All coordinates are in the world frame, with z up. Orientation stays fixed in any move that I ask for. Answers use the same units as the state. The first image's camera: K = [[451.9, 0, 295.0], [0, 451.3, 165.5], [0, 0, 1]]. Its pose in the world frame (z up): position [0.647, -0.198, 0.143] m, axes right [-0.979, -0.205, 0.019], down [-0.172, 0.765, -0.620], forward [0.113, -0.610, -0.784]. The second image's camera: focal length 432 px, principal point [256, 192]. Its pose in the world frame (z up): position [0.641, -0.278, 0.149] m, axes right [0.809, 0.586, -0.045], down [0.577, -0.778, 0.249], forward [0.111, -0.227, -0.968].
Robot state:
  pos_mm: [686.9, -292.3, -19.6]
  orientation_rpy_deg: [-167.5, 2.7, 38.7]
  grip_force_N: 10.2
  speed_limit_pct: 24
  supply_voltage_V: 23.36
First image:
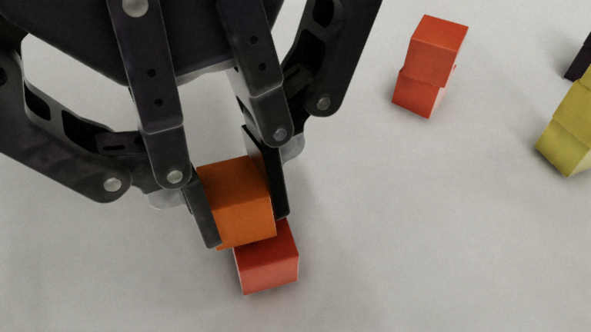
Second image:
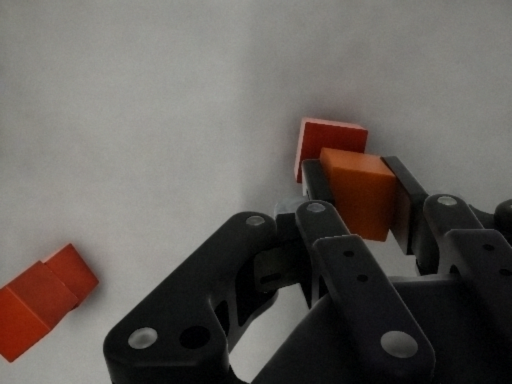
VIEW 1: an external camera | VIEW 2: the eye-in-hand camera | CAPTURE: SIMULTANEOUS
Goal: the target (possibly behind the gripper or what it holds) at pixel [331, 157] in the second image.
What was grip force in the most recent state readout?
10.2 N
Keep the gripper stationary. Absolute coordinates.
[686.9, -292.3, -19.6]
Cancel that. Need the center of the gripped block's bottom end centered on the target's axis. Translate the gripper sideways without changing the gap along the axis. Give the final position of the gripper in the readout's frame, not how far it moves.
[677.0, -288.1, -19.6]
